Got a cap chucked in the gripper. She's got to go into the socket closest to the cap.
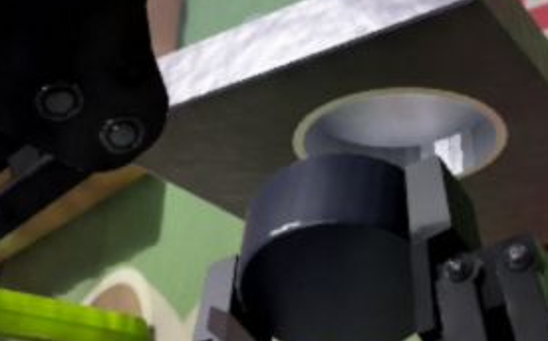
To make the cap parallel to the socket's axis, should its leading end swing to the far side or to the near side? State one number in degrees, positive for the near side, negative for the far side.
+22
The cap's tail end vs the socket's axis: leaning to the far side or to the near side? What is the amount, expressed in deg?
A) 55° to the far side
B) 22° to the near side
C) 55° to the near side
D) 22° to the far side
B
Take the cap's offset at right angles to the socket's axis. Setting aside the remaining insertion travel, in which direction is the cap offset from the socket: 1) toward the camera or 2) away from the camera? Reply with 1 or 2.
1
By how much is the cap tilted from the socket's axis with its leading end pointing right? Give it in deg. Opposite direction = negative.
+1
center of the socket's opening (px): (400, 143)
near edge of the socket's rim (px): (402, 93)
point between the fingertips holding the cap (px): (335, 241)
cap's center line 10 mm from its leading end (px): (341, 262)
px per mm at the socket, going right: 4.2
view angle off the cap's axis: 45°
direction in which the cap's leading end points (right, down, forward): [-0.02, -0.57, 0.82]
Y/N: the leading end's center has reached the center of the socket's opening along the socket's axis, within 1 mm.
no
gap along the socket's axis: 24.7 mm
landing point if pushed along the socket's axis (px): (343, 123)
